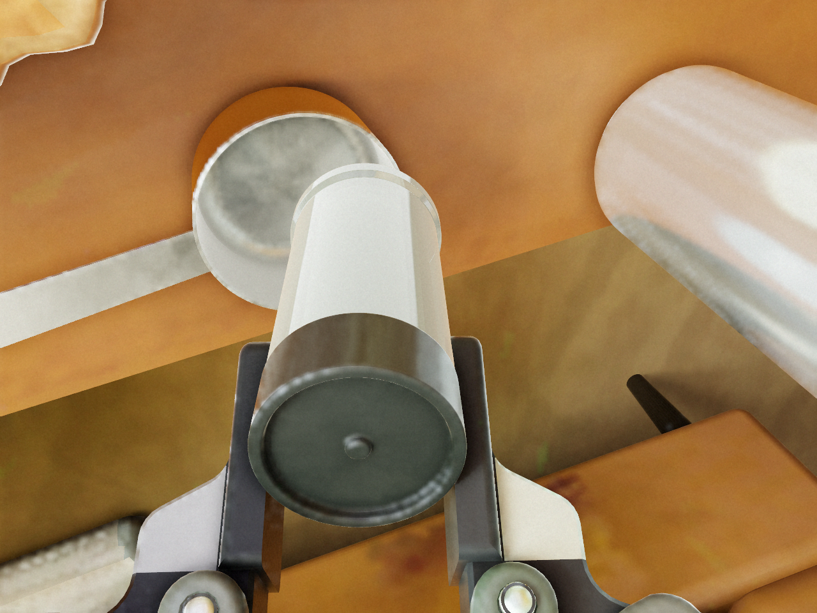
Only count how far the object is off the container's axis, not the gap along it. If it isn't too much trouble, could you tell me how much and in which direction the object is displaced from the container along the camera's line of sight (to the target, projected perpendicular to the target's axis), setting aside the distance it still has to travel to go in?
3.3 mm toward the camera

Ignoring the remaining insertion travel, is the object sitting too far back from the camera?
No.

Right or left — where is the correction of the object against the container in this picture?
Left

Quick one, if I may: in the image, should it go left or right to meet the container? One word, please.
left

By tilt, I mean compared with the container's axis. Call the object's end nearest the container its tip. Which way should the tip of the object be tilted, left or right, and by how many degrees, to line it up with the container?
Left, 13.7 degrees

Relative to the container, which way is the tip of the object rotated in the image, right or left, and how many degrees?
Right, 13.7 degrees
